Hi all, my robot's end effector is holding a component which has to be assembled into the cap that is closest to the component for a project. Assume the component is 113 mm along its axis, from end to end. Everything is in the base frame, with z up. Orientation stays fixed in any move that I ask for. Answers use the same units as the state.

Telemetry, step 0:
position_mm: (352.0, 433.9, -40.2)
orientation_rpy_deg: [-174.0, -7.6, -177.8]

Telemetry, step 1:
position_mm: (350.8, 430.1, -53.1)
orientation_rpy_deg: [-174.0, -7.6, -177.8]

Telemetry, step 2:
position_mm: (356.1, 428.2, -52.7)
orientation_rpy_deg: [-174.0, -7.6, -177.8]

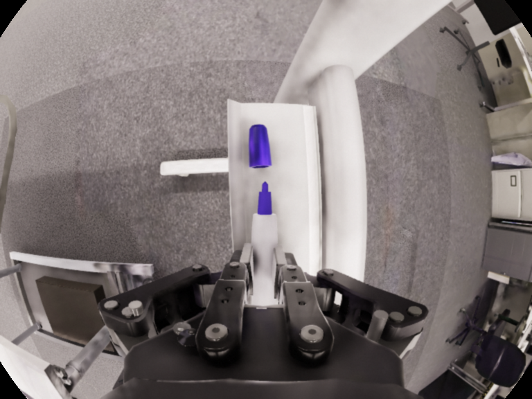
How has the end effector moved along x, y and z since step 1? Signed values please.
(5.3, -1.9, 0.4)
